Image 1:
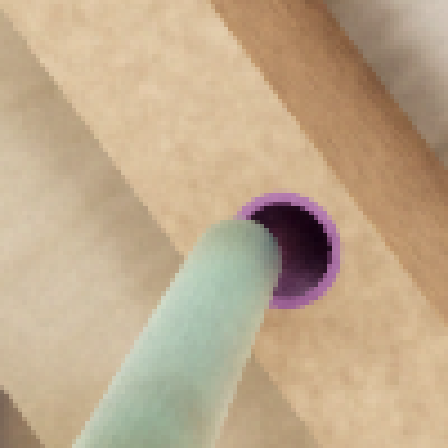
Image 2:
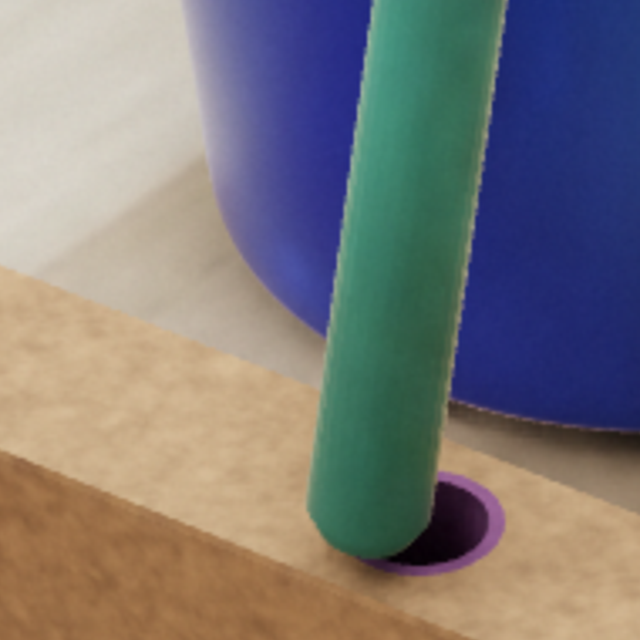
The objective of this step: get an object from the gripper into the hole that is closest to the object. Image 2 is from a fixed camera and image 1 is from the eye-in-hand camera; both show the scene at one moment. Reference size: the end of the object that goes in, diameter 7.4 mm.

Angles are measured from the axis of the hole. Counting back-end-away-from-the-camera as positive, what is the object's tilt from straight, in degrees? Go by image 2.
2.8 degrees

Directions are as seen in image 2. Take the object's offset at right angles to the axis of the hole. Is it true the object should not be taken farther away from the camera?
No

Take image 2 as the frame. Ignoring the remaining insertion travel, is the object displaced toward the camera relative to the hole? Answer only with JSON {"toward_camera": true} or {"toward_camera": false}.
{"toward_camera": true}

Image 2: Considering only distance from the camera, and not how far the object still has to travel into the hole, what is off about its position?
It is too close to the camera

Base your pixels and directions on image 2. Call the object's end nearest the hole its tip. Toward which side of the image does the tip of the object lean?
Left

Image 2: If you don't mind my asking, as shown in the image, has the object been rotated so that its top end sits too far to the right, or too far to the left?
Its top end sits 8.0° too far to the right.

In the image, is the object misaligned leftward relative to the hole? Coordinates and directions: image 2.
Yes

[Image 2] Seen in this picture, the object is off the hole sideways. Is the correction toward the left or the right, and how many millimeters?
Toward the right, 3 mm

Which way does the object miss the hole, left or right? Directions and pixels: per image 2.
left
